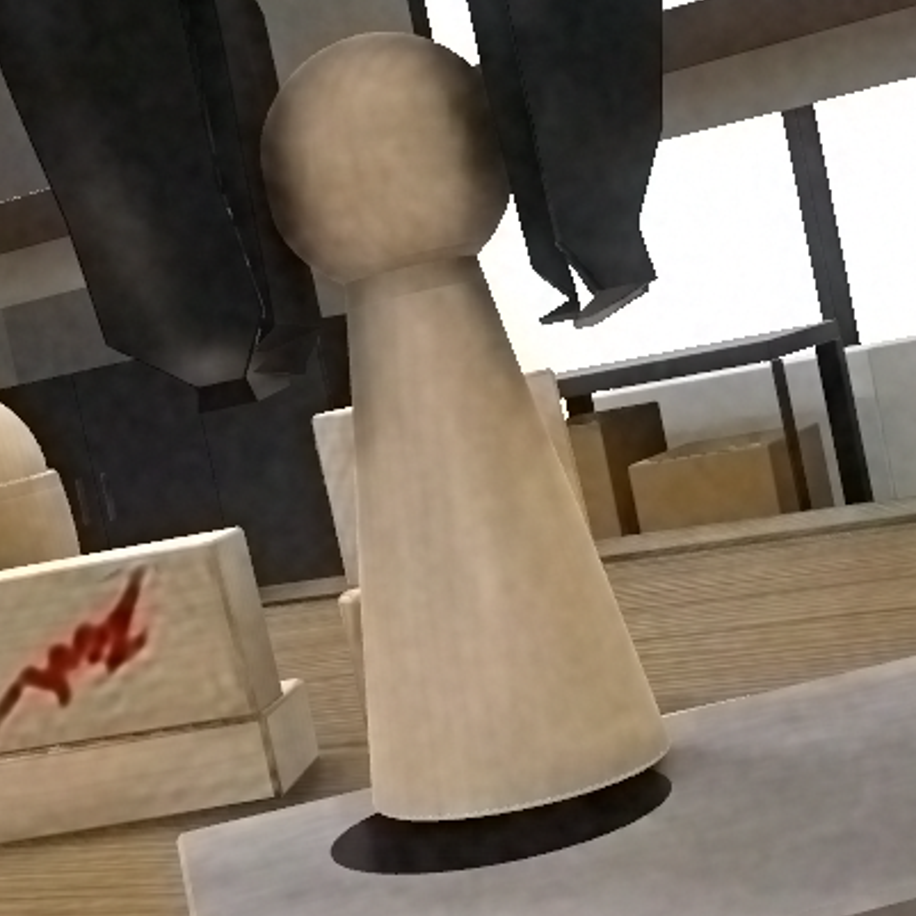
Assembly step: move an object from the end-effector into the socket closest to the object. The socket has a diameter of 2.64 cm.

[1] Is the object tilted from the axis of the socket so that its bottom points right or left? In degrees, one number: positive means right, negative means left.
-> 1

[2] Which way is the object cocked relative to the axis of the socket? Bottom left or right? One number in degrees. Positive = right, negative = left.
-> 1

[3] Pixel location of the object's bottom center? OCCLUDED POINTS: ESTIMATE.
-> (521, 774)

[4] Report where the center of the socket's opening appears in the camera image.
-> (499, 815)

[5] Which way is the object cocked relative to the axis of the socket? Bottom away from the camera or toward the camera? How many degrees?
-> 1° toward

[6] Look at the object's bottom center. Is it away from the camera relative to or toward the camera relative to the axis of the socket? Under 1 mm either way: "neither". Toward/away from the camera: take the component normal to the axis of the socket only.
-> Away

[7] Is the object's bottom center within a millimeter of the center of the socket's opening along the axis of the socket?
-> Yes

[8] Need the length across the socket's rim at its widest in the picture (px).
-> 348

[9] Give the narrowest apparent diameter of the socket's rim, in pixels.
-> 86

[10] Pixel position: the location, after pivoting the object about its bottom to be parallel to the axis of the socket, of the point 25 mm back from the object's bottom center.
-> (458, 470)

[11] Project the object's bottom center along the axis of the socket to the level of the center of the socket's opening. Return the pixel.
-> (523, 784)
